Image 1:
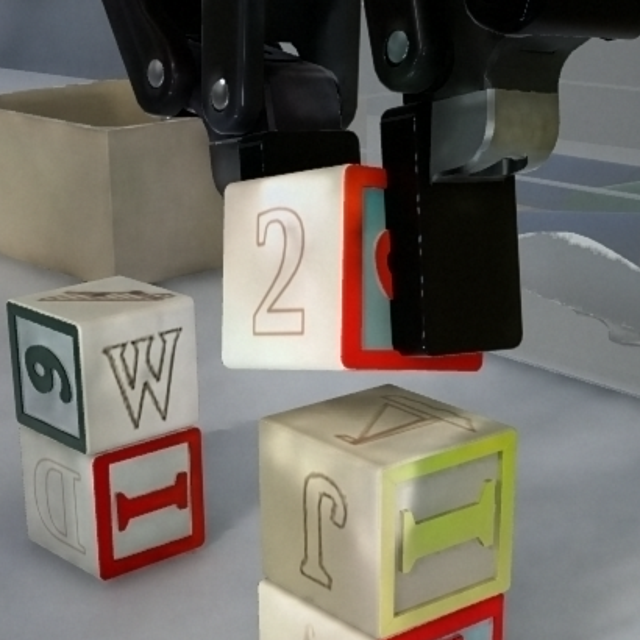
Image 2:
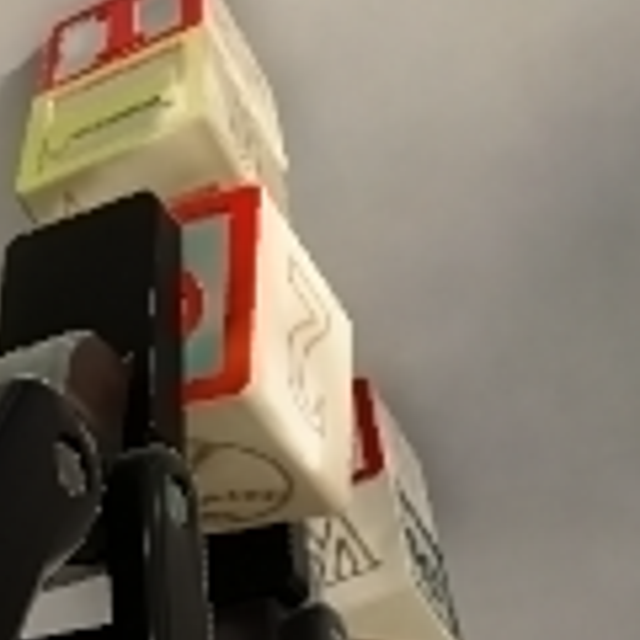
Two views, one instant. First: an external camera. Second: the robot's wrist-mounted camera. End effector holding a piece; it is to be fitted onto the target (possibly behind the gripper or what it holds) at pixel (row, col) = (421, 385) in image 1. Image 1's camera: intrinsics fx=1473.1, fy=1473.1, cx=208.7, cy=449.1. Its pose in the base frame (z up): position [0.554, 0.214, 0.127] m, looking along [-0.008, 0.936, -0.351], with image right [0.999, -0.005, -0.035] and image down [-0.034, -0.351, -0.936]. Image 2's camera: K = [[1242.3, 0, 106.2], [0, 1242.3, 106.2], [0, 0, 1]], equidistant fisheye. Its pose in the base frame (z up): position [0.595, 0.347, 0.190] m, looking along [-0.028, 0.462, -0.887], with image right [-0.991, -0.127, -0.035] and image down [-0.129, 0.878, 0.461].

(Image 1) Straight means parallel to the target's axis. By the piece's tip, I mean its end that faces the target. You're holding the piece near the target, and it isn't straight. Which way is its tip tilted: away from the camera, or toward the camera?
toward
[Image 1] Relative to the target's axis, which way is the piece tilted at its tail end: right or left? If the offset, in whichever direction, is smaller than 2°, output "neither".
neither
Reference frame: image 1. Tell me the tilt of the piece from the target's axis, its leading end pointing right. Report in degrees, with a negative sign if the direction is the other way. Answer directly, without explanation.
-1
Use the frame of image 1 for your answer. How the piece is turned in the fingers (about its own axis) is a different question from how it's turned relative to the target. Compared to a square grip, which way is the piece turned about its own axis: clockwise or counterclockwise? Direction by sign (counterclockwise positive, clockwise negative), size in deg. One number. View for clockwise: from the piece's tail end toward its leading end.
-1
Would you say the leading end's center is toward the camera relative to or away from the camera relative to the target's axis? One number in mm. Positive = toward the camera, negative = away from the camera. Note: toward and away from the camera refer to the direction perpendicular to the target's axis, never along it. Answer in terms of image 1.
2.0
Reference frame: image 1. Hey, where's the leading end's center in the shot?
(350, 370)
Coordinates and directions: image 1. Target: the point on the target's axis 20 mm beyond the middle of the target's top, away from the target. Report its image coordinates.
(386, 302)
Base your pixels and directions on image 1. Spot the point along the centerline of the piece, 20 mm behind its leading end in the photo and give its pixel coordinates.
(352, 245)
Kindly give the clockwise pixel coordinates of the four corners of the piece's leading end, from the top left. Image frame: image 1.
(219, 368), (341, 369), (484, 372), (357, 371)
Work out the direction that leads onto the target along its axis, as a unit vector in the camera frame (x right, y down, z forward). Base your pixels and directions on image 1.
[0.04, 0.94, 0.35]
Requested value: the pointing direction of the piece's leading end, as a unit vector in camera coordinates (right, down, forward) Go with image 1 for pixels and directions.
[-0.02, 1.00, 0.05]
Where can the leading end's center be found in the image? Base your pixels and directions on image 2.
(205, 278)
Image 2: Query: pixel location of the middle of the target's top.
(159, 242)
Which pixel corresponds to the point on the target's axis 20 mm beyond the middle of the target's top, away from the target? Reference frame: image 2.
(160, 330)
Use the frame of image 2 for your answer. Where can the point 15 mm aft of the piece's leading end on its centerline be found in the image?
(197, 372)
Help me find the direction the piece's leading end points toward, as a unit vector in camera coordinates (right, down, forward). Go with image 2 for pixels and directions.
[0.12, -0.70, 0.71]
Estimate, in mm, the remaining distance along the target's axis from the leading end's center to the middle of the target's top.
9.4 mm
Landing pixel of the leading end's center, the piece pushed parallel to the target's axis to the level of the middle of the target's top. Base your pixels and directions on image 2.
(203, 239)
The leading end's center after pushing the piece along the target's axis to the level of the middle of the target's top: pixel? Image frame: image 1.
(350, 425)
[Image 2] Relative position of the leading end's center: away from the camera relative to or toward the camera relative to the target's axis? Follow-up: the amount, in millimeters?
toward, 0.2 mm
